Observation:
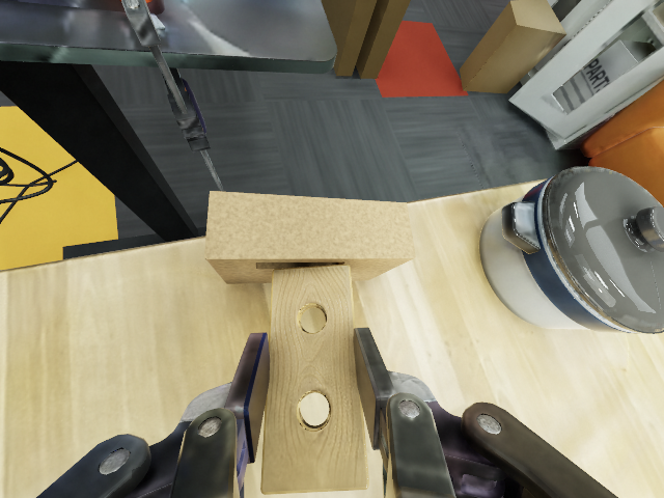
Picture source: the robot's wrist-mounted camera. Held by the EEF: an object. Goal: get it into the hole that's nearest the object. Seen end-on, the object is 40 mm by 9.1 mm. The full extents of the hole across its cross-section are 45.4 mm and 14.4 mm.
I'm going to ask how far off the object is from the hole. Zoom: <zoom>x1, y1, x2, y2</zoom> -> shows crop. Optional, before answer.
<zoom>170, 108, 560, 498</zoom>
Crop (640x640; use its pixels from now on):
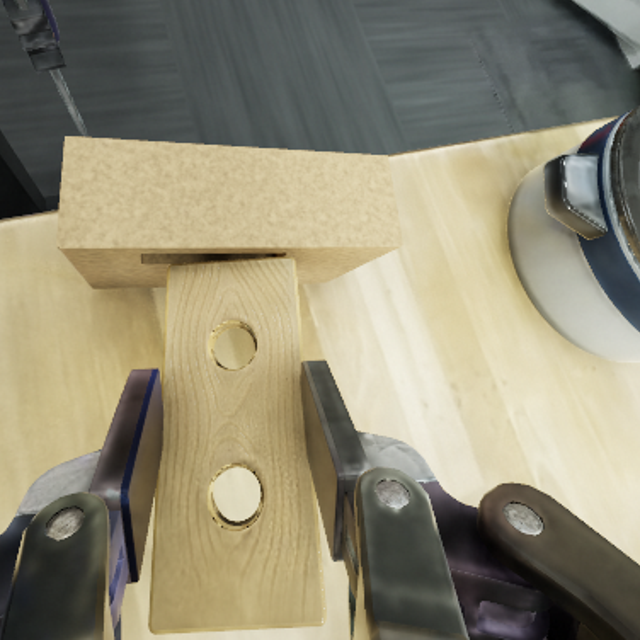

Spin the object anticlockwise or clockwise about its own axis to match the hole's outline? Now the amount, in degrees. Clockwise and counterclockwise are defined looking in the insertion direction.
16.0 degrees clockwise

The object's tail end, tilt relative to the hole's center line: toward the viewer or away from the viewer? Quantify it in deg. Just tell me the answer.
8.7 degrees toward

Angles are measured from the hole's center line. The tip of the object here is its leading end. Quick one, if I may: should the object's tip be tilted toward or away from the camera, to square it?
Toward

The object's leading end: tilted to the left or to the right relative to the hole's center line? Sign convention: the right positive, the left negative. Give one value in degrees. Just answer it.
1.6

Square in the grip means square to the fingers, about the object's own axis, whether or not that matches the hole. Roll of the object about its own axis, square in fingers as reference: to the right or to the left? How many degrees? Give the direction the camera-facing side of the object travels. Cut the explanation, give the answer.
6.3 degrees left

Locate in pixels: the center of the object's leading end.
[232, 264]

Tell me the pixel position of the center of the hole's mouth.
[214, 258]

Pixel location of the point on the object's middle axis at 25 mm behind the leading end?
[234, 343]

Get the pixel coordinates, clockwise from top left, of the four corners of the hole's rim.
[140, 253], [288, 252], [276, 263], [141, 264]

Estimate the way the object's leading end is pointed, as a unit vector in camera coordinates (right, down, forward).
[-0.05, -0.90, 0.43]

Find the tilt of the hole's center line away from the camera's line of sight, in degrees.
76.5

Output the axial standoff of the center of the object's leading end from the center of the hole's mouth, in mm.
2.1

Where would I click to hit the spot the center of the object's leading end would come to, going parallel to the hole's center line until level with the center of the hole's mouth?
[232, 257]

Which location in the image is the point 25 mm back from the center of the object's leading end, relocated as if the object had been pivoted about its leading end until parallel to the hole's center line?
[236, 344]

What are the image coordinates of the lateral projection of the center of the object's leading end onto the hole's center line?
[214, 265]
